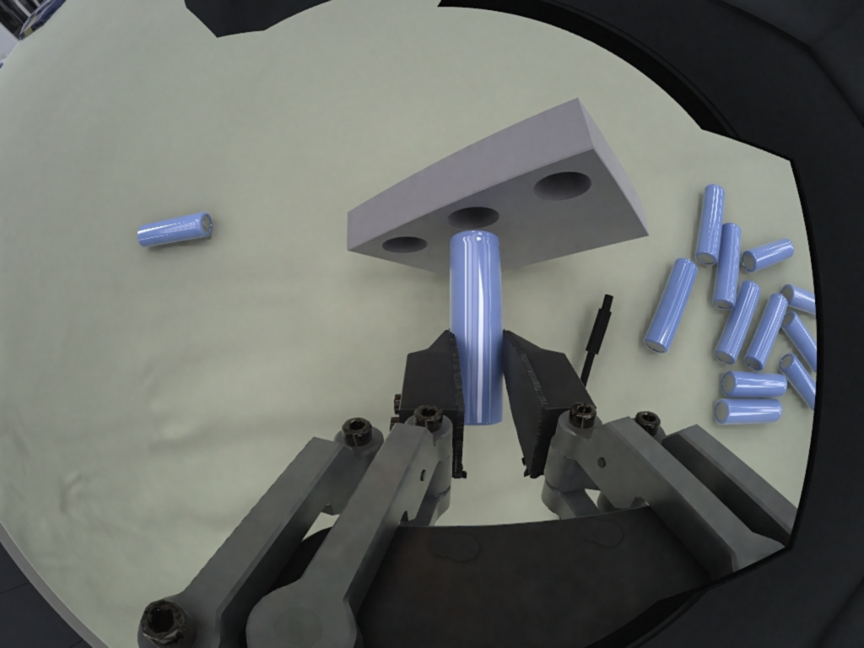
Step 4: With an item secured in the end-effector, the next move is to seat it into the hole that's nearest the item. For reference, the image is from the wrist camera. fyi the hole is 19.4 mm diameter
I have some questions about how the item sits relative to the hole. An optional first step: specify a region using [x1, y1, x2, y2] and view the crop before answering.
[350, 150, 610, 410]
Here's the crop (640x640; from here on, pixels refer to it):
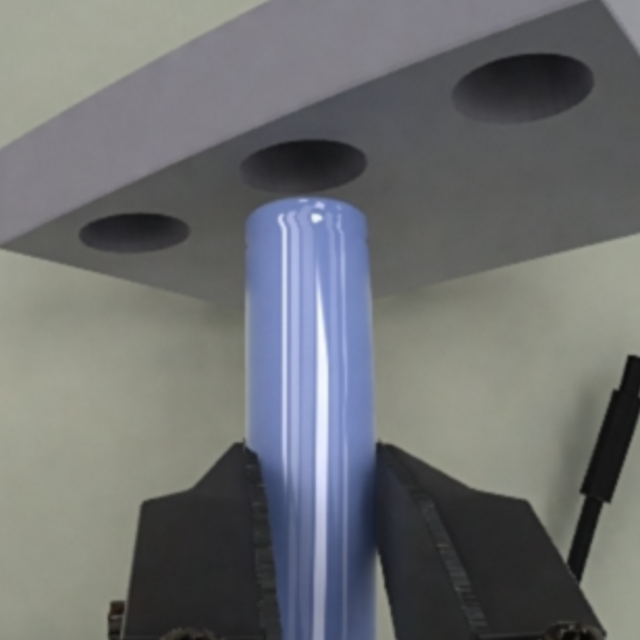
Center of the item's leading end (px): (306, 217)
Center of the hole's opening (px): (303, 168)
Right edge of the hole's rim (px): (367, 162)
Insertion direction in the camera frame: [-0.06, -0.99, 0.15]
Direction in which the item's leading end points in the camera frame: [0.01, -0.99, 0.15]
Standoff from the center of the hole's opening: 7.9 mm
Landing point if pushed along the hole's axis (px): (301, 169)

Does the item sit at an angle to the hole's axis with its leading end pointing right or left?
Right
